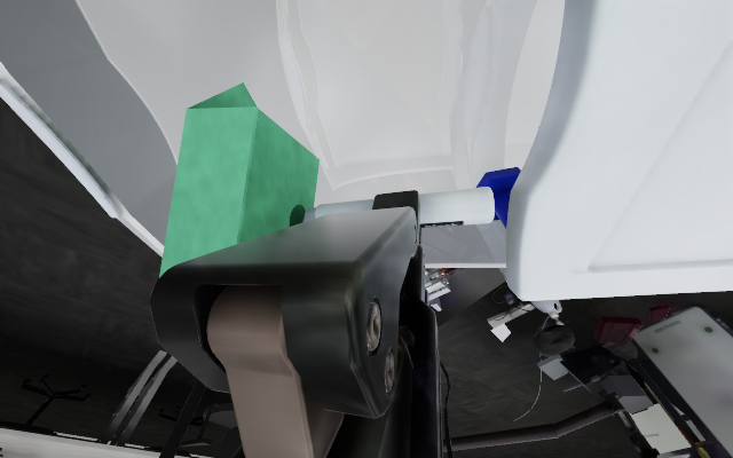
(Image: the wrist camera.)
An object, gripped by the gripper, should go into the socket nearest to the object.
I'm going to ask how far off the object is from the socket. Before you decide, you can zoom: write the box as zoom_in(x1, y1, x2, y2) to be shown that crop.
zoom_in(210, 150, 330, 270)
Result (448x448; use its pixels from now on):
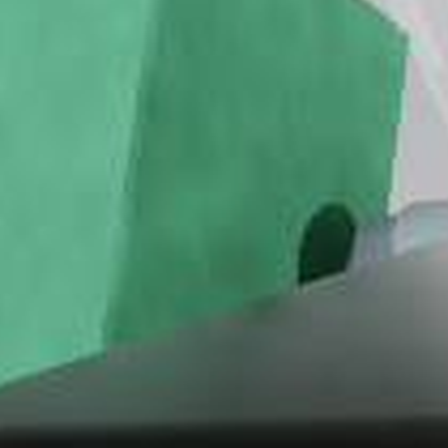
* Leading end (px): (348, 265)
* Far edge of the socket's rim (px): (361, 269)
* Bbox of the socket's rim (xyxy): [297, 202, 362, 328]
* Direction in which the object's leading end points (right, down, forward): [-0.95, 0.07, 0.29]
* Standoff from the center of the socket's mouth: 4.2 mm
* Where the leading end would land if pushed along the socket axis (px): (324, 263)
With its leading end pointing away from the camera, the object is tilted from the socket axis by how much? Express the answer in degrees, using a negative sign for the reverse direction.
3
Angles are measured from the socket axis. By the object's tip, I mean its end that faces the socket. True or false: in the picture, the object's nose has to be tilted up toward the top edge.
True
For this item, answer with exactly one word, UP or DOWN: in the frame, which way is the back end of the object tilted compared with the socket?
UP
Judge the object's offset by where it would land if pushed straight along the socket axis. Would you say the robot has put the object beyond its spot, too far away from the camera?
No
